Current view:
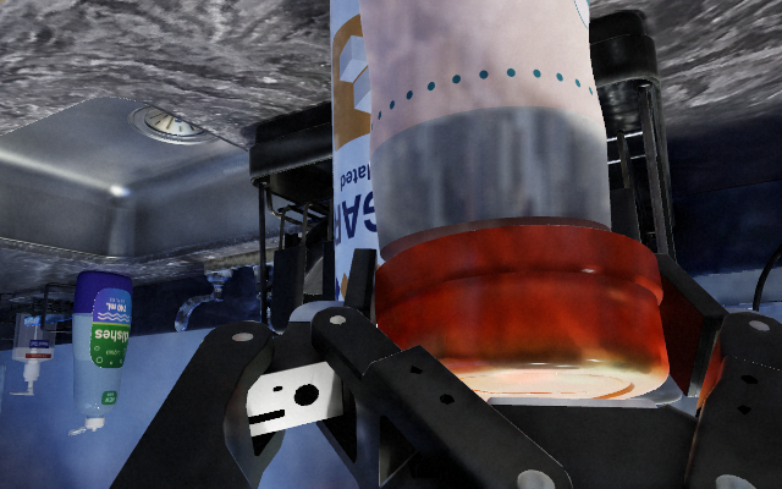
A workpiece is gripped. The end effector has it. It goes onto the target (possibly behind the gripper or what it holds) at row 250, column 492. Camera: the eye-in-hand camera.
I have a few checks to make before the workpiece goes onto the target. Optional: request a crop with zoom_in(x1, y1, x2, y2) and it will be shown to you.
zoom_in(250, 69, 670, 489)
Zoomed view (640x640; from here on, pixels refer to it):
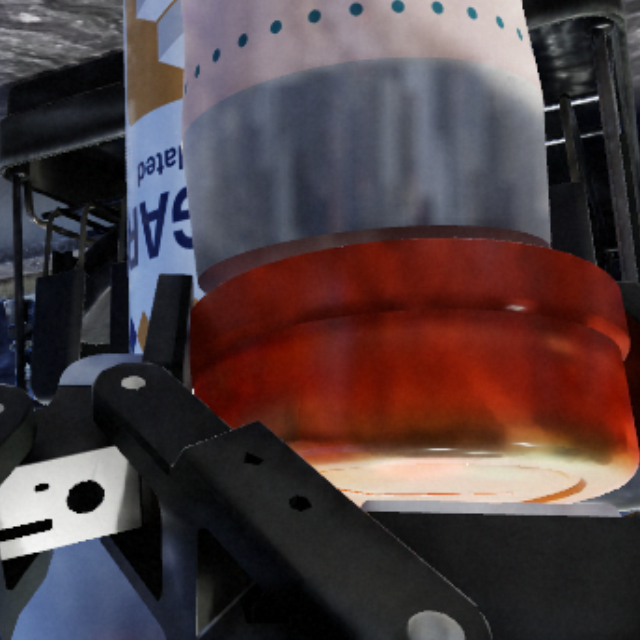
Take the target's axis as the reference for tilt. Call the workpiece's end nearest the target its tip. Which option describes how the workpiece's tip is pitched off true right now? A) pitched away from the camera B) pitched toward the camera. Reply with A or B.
A
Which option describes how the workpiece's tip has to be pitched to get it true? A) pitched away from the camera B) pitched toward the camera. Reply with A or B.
B
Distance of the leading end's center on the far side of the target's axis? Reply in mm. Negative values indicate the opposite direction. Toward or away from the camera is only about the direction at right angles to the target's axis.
4.4
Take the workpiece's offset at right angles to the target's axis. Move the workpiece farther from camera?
No
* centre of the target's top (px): [368, 276]
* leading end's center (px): [394, 324]
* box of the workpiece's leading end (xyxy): [186, 233, 620, 382]
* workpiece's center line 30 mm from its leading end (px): [409, 490]
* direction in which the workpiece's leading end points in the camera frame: [0.00, -0.91, 0.41]
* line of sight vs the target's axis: 78 degrees
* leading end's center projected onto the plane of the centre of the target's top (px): [390, 279]
